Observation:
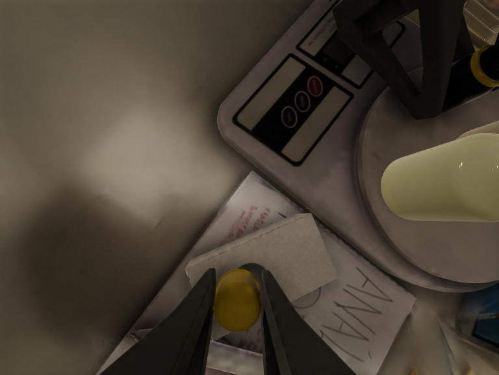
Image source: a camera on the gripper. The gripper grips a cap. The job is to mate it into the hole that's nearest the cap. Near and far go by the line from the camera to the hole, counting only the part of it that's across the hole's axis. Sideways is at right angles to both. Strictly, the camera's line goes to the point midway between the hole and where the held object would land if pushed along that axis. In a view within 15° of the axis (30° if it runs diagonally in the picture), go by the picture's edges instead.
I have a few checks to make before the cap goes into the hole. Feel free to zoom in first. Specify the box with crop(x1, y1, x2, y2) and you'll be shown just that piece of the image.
crop(170, 240, 300, 370)
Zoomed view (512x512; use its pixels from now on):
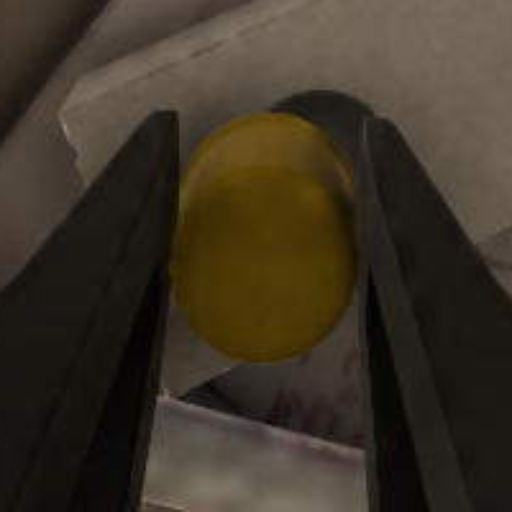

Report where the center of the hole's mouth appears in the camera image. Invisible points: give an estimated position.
[318, 178]

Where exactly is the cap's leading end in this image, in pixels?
[268, 206]

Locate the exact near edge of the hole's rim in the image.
[285, 97]

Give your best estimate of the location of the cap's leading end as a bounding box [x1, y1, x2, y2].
[177, 112, 358, 302]

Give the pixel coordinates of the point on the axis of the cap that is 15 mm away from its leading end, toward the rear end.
[265, 252]

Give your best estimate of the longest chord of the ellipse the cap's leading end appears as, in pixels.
190 px

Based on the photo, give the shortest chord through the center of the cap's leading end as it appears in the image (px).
180 px

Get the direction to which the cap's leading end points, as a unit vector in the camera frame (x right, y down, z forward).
[-0.02, 0.12, 0.99]

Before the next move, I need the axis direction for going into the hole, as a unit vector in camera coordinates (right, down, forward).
[-0.14, 0.13, 0.98]

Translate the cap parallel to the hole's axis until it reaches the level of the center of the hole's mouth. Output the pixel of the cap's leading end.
[259, 175]

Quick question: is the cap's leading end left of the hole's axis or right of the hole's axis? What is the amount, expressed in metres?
Left, 0.0072 m

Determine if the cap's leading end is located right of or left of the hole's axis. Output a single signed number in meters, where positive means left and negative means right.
0.0072

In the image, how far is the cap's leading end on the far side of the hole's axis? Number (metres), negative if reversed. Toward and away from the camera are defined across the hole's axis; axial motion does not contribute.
-0.0038
